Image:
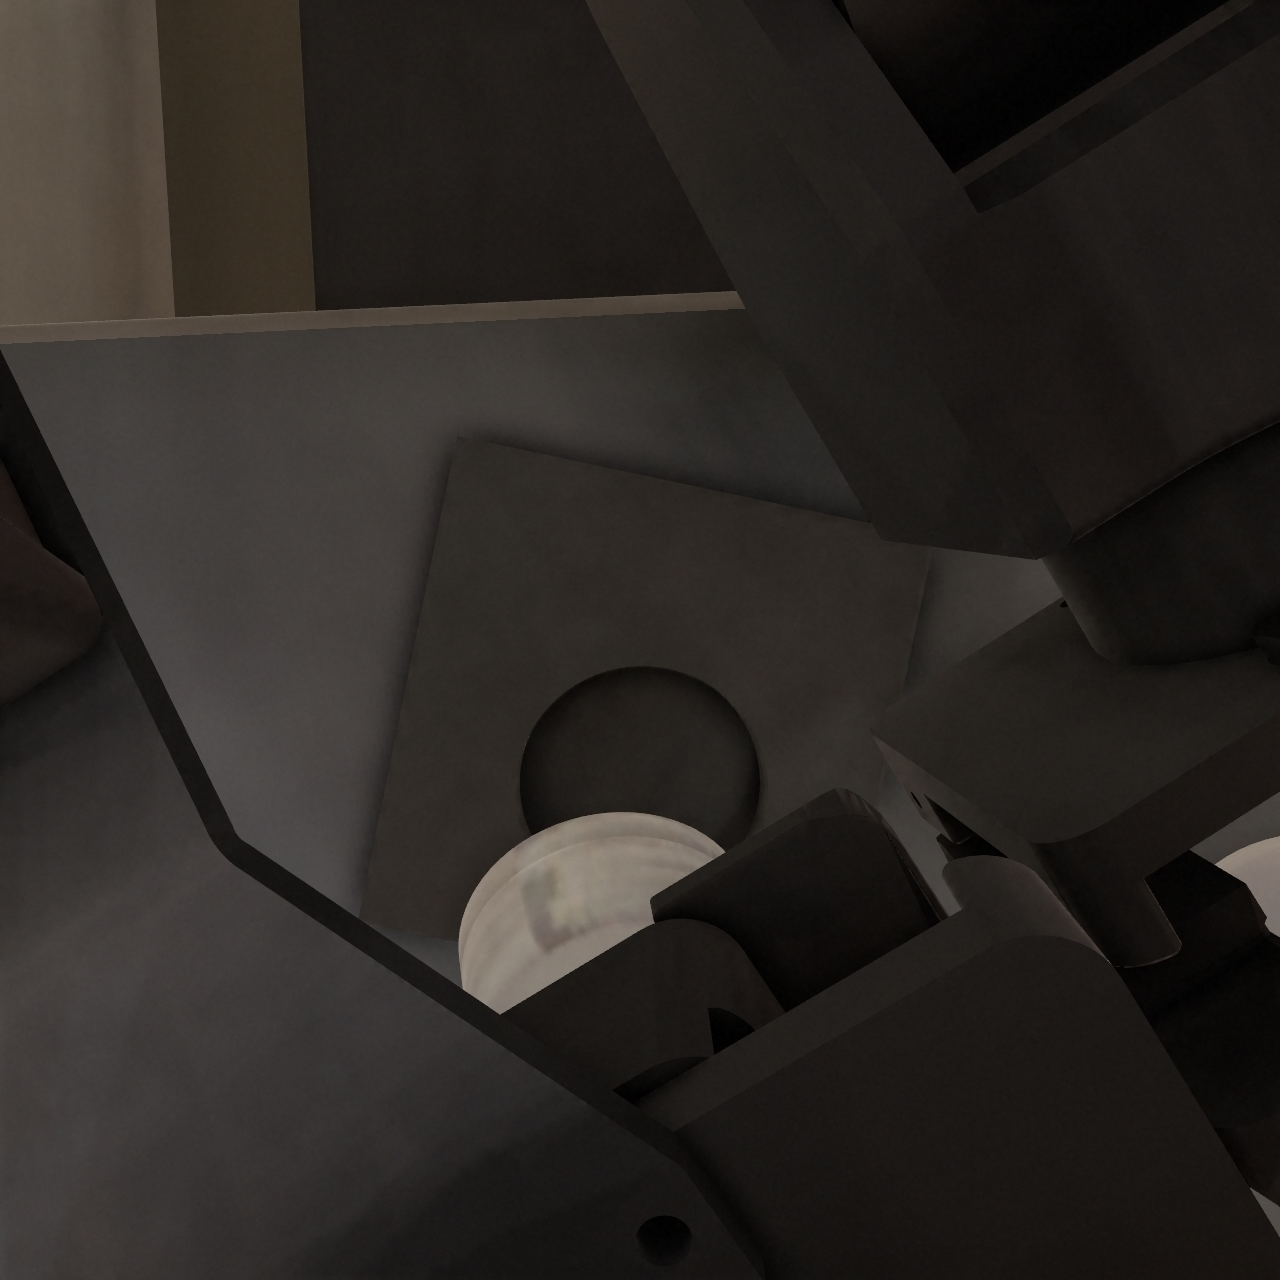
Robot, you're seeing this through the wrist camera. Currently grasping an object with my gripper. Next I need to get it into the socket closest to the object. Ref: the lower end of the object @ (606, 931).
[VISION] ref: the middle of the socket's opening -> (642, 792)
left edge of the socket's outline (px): (515, 792)
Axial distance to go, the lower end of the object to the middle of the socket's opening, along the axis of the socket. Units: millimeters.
Unclear when looking along the axis: about 18 to 42 mm. A look from the side would settle it.
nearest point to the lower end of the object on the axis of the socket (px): (650, 828)
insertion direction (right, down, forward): [-0.03, -0.03, 1.00]
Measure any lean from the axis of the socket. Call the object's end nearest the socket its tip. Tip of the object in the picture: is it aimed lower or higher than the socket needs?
higher
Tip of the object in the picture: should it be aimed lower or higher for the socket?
lower
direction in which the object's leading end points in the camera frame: [-0.17, -0.43, 0.89]
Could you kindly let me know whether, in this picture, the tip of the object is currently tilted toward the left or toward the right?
The tip is tilted toward the left.
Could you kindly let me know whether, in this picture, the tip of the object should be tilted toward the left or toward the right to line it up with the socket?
The tip should be tilted toward the right.
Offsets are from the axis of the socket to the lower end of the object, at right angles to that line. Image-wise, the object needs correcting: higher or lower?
Higher
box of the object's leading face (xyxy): [458, 807, 748, 1045]
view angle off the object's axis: 39 degrees
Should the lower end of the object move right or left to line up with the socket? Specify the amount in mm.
right, 6.3 mm
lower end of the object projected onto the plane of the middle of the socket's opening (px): (605, 877)
